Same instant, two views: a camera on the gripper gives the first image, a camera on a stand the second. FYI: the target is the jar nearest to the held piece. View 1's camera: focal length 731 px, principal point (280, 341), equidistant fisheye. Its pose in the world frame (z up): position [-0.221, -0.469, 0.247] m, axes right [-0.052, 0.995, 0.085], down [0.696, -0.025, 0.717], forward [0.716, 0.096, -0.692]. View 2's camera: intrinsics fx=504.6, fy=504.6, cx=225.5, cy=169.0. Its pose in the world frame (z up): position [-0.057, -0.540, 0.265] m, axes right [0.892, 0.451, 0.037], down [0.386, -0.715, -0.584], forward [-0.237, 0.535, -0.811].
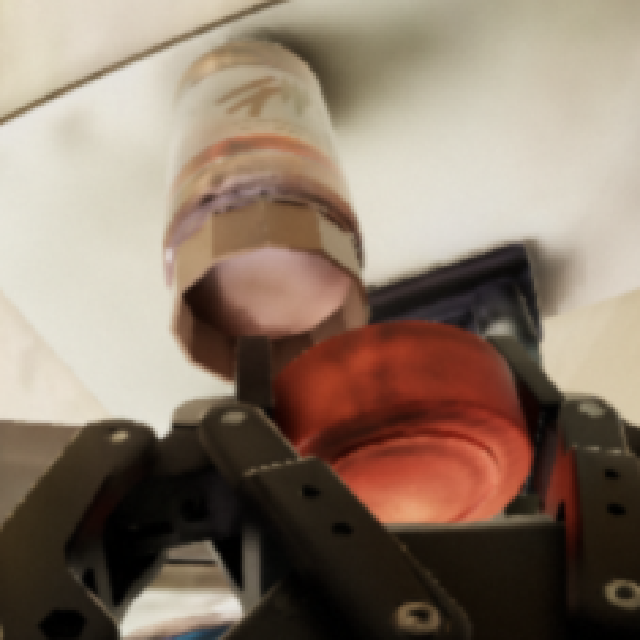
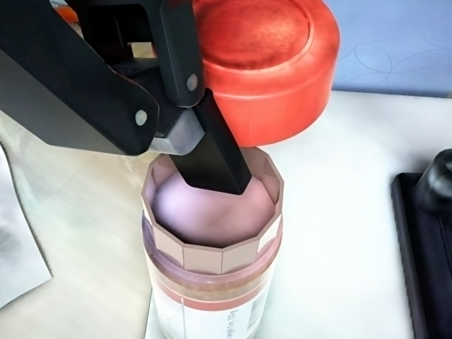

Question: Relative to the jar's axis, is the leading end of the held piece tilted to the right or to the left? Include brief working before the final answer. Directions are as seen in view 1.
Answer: Leading end at (388, 413)
20 mm back along its center line: (403, 490)
If it were straight, that would be at (406, 491)
The difference has a component of 2.8 px to the left
At about 5.03 px/mm, that's 2.8 / 5.03 = 0.6 mm
Its tail end leans asin(0.6 / 20) = 2° that way, so its leading end points to the right
=> Right
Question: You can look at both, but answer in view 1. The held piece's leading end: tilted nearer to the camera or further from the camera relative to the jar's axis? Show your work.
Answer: If it were straight, the held piece would be seen about 53° from end-on
It's seen about 52° from end-on
Its tail end leans 53 - 52 = 1° nearer to the camera, so its leading end points further from the camera
=> Further
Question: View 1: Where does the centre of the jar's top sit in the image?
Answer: (270, 322)
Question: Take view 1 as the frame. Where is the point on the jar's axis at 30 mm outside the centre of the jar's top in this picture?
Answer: (281, 420)
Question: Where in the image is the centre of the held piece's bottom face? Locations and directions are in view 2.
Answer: (243, 77)
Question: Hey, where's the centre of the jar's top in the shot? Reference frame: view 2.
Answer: (213, 187)
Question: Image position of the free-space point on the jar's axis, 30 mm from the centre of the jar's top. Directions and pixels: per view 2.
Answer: (215, 130)
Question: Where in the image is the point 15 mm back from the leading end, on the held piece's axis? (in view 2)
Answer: (244, 40)
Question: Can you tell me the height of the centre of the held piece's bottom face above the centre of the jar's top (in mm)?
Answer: 30.8
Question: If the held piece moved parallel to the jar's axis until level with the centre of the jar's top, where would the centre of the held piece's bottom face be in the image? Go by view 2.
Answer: (237, 139)
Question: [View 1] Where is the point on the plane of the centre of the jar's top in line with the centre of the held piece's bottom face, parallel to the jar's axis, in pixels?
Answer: (365, 314)
